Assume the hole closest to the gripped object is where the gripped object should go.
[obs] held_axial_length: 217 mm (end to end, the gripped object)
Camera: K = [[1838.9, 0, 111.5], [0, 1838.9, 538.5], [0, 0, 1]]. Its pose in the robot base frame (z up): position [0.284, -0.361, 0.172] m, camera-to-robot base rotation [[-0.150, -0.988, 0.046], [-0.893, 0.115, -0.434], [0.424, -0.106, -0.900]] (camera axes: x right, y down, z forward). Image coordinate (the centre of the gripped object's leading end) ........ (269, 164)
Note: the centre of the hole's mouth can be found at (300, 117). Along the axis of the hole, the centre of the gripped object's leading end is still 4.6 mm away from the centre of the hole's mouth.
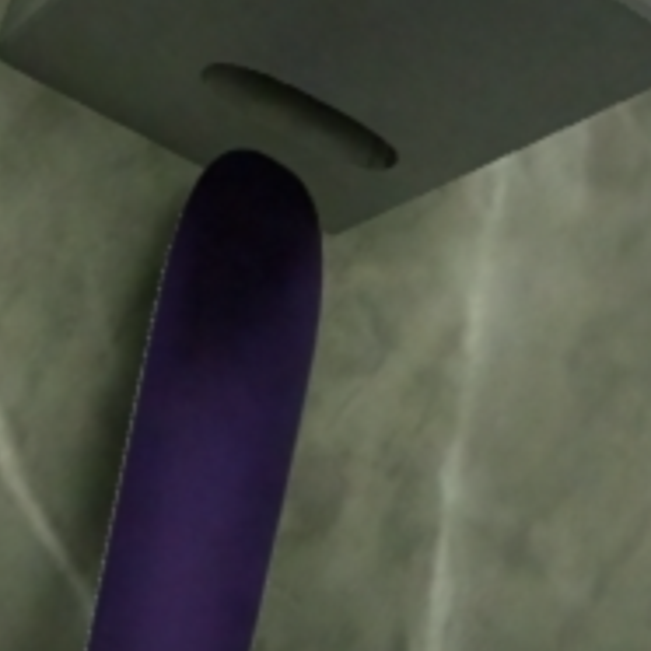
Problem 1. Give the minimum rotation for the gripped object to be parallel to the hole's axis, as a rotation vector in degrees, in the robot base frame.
[-6, -11, 1]
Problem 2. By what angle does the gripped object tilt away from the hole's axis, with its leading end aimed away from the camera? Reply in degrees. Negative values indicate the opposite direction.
12
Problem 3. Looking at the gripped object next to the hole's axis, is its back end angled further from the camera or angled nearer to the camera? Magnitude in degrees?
12° nearer
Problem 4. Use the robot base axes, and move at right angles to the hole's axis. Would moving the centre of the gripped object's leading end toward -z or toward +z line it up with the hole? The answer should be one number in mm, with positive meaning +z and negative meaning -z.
3.0
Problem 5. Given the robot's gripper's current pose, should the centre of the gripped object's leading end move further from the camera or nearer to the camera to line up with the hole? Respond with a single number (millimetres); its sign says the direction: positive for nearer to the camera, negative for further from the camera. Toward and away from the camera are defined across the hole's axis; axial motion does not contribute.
2.6
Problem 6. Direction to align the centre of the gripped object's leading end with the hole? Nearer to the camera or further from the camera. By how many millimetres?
2.6 mm nearer
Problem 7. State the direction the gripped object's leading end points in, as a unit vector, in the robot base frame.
[0.85, -0.48, -0.22]
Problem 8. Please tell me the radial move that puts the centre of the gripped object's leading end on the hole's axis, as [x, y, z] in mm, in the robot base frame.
[-0.2, -0.4, 3.0]
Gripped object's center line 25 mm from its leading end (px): (224, 370)
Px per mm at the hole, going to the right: 10.0
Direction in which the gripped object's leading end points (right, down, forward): [0.21, -0.87, 0.45]
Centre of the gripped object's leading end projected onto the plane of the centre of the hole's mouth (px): (281, 124)
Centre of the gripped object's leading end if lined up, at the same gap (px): (288, 157)
